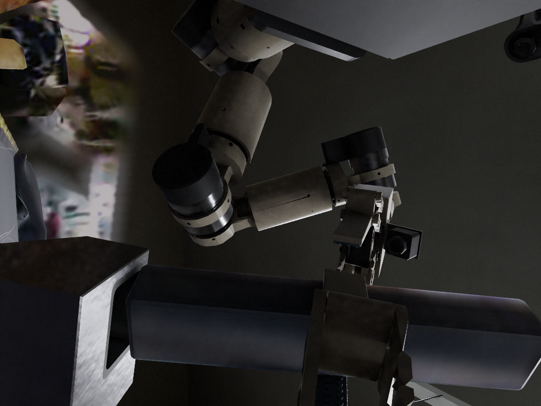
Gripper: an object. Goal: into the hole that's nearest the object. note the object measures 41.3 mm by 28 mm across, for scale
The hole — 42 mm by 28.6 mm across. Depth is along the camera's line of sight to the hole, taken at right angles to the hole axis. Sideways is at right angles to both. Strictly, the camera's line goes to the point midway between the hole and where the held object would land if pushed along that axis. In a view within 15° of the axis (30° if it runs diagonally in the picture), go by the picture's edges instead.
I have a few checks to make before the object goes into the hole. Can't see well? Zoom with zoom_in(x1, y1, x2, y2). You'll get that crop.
zoom_in(0, 76, 330, 406)
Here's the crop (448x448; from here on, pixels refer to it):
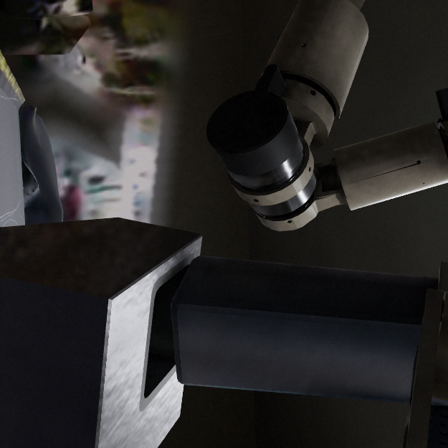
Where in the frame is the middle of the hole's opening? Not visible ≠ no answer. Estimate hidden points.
(168, 328)
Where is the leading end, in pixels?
(183, 318)
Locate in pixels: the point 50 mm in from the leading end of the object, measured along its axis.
(317, 330)
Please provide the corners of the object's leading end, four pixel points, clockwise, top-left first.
(192, 254), (196, 330), (174, 384), (167, 303)
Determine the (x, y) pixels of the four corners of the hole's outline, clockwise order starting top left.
(155, 290), (191, 261), (179, 359), (143, 402)
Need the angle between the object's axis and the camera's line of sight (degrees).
75°
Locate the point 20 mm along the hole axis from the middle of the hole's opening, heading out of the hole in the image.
(221, 339)
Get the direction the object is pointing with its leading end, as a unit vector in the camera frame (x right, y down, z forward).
[-0.99, -0.10, -0.05]
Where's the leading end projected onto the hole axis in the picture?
(178, 330)
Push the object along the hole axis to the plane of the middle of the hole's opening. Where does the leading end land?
(173, 316)
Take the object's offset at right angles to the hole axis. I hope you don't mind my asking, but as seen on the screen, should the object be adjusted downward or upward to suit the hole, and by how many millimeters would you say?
Downward, 4.4 mm
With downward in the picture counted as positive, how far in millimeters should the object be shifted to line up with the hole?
+4.4 mm
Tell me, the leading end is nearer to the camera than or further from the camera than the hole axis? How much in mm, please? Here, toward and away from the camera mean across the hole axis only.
Further, 1.3 mm
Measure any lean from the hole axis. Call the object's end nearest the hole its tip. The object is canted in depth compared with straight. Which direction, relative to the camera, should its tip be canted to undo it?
Away from the camera
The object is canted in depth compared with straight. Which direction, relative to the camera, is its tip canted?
Toward the camera
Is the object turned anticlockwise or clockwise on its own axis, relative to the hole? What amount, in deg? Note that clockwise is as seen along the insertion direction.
Anticlockwise, 18°
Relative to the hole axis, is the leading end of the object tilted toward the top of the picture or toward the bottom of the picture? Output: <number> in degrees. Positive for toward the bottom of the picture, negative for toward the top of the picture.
+7
